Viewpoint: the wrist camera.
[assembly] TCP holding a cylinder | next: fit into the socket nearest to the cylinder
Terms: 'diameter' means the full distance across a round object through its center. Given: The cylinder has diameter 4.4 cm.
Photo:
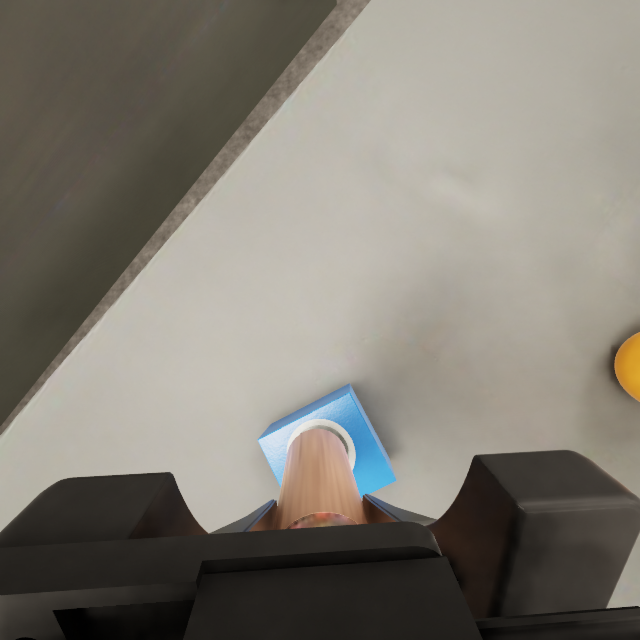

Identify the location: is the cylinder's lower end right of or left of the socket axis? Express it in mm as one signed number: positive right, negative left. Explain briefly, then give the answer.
Leading end at [316, 459], socket at [320, 454]
Gap along the axis ≈ 18.3 mm
Pushed straight in, it lands at [319, 448]
Its miss has a component of 2.5 px left
Scale that way ≈ 1.27 px/mm
Offset = 2.5 / 1.27 = 2.0 mm
Final answer: -2.0
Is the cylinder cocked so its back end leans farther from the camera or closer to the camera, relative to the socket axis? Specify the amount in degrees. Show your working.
Leading end at [316, 459]
50 mm back along its center line: [319, 500]
If it were straight, that would be at [306, 500]
The difference has a component of 3.1 px closer to the camera
At about 1.85 px/mm, that's 3.1 / 1.85 = 1.7 mm
Its back end leans asin(1.7 / 50) = 2° that way, so its leading end points farther from the camera
Final answer: 2 degrees closer
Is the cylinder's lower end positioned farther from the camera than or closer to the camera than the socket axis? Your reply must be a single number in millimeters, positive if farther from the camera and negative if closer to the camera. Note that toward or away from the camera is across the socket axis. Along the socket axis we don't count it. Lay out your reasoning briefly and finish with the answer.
Leading end at [316, 459], socket at [320, 454]
Gap along the axis ≈ 18.3 mm
Pushed straight in, it lands at [319, 448]
Its miss has a component of 4.7 px closer to the camera
Scale that way ≈ 1.27 px/mm
Offset = 4.7 / 1.27 = 3.7 mm
Final answer: -3.7
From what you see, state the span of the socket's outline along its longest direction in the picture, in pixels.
59
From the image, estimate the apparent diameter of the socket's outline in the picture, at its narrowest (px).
56
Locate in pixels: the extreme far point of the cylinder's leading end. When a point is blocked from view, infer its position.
[309, 489]
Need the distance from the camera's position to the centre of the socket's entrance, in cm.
24.4 cm
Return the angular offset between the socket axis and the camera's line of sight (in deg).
24
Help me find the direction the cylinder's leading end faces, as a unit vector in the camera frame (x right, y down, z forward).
[-0.04, 0.05, 1.00]
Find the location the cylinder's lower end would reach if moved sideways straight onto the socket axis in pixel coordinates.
[318, 464]
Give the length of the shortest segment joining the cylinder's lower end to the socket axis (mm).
4.2
